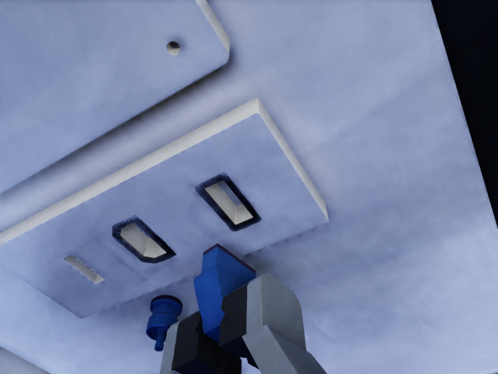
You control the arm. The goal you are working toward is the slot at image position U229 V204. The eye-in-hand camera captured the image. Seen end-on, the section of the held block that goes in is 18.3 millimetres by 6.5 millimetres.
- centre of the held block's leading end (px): [230, 261]
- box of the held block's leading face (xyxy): [203, 243, 256, 279]
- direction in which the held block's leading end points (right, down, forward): [-0.01, -0.63, 0.78]
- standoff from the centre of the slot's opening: 12 mm
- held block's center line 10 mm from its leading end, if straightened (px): [228, 287]
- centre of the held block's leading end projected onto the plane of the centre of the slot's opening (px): [231, 235]

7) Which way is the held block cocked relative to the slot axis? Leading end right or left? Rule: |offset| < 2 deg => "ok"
ok

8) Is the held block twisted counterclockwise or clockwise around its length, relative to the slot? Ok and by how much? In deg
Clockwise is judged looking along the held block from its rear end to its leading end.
counterclockwise, 11 deg

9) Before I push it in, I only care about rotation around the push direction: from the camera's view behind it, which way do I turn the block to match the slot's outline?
Clockwise

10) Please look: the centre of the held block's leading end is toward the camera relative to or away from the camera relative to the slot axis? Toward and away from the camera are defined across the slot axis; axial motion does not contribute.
away

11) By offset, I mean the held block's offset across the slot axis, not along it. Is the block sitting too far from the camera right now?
Yes
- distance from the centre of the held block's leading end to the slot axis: 15 mm
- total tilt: 1 deg
